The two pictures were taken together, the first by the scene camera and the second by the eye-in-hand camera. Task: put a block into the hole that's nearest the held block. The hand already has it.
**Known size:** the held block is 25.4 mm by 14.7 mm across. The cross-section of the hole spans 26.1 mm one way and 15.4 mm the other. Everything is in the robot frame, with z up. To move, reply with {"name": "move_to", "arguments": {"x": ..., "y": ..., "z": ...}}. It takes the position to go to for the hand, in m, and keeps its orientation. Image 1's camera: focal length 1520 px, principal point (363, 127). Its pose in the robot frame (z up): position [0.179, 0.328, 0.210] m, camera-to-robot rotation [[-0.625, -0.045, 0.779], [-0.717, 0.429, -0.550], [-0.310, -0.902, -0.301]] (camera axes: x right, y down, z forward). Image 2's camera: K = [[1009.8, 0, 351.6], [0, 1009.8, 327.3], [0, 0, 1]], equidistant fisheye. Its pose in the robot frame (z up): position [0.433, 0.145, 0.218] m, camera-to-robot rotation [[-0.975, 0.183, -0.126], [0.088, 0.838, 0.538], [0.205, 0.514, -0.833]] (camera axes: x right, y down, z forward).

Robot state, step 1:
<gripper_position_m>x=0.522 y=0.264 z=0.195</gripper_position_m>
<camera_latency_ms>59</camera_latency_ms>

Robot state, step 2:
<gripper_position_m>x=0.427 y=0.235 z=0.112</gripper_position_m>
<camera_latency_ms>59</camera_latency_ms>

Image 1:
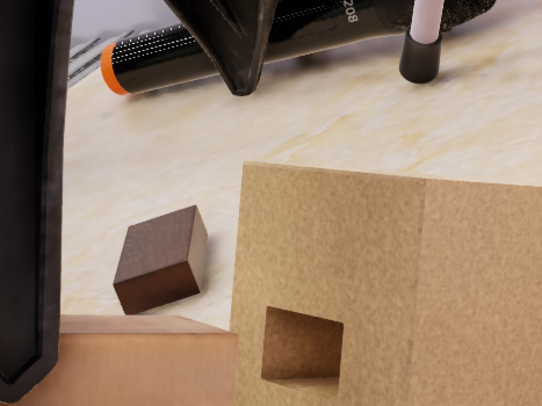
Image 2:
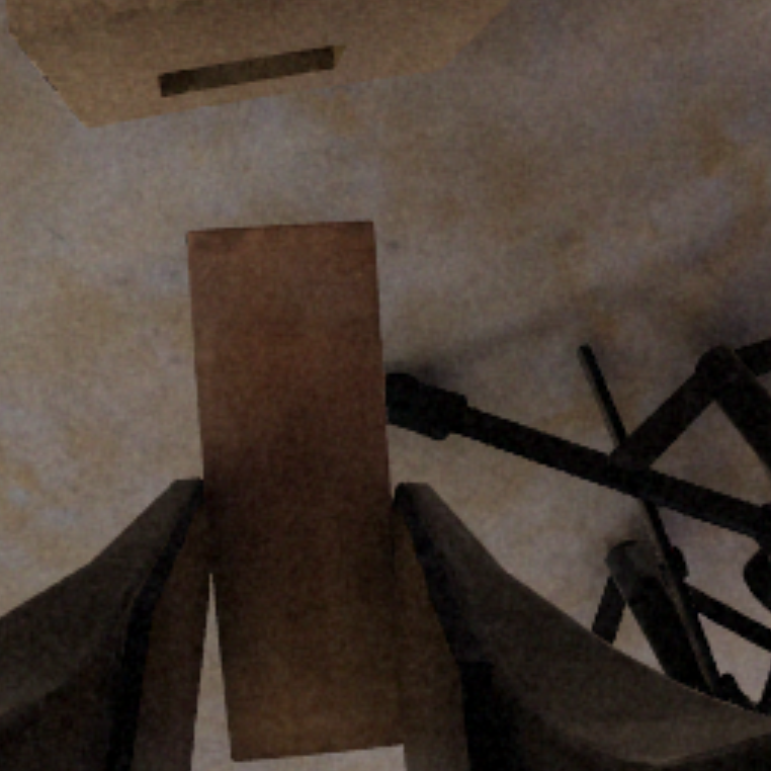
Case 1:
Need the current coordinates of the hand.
x=0.427 y=0.235 z=0.112
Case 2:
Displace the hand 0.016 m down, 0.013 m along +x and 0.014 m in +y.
{"name": "move_to", "arguments": {"x": 0.440, "y": 0.249, "z": 0.096}}
